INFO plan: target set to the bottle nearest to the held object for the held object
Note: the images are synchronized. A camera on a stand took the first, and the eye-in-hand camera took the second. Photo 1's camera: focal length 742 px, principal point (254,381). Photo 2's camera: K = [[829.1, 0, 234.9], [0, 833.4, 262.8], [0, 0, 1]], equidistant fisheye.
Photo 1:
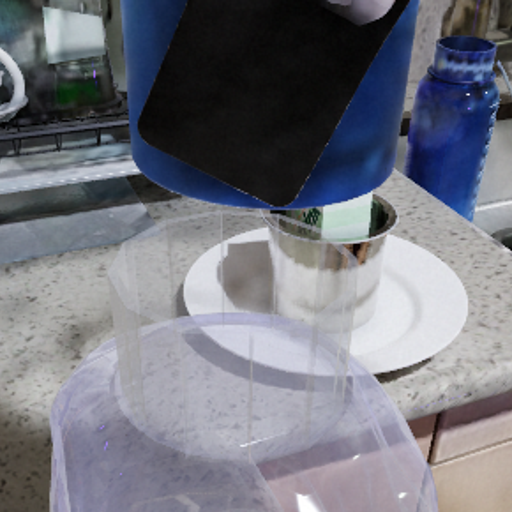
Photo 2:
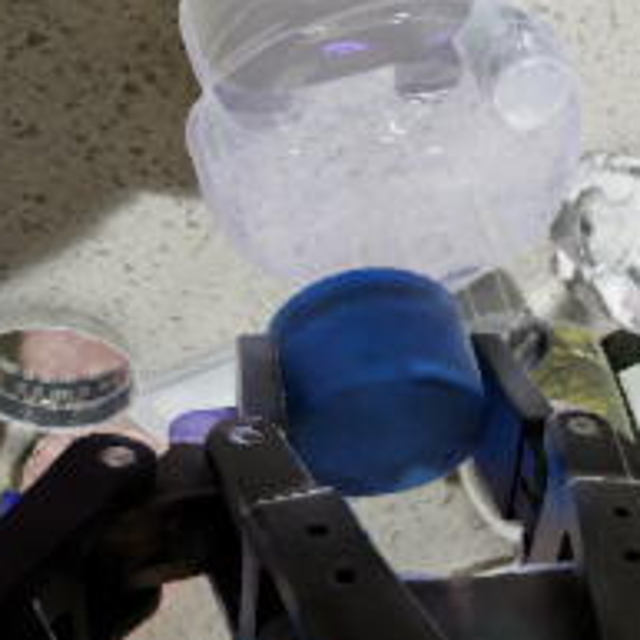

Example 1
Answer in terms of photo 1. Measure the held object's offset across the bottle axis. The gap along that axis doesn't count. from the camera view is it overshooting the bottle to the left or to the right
to the right
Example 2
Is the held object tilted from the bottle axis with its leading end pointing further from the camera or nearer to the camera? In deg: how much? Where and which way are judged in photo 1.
nearer, 1°
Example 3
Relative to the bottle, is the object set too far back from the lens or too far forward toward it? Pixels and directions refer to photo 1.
Too far back from the lens, 22 mm.
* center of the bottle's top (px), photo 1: (235,265)
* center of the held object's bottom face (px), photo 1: (263,159)
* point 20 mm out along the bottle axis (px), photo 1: (235,128)
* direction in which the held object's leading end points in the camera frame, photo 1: [-0.03, 0.79, 0.61]
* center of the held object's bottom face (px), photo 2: (362,335)
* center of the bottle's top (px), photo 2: (452,313)
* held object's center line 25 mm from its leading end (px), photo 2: (382,437)
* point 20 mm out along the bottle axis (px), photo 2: (475,387)
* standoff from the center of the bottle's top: 7 mm
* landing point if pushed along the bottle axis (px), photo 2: (357,309)
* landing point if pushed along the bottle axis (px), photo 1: (262,200)
